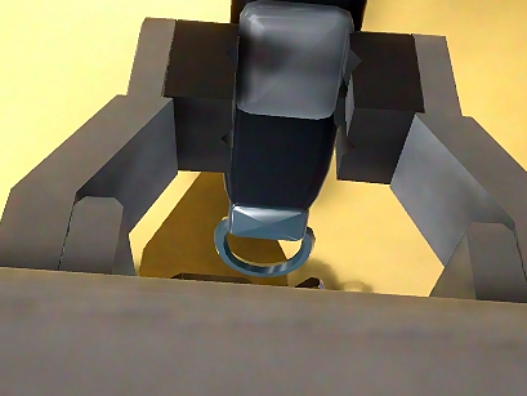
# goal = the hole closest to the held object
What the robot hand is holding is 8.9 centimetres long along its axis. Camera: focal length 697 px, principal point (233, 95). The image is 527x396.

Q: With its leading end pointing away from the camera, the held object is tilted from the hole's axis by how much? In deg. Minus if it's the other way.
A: -1

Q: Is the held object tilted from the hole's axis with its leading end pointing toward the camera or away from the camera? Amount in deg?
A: Toward, 1°

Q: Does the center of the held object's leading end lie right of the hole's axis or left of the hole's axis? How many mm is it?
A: Right, 10.4 mm

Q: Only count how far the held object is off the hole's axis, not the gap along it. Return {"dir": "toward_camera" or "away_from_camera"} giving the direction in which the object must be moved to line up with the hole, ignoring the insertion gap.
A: {"dir": "away_from_camera"}
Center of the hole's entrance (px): (211, 290)
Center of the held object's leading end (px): (259, 273)
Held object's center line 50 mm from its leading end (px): (282, 108)
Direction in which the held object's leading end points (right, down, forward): [-0.05, 0.74, 0.67]
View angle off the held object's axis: 34°
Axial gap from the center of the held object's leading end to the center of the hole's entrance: 13.0 mm
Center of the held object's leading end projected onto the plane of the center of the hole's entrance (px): (255, 305)
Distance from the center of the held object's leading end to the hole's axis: 10.8 mm
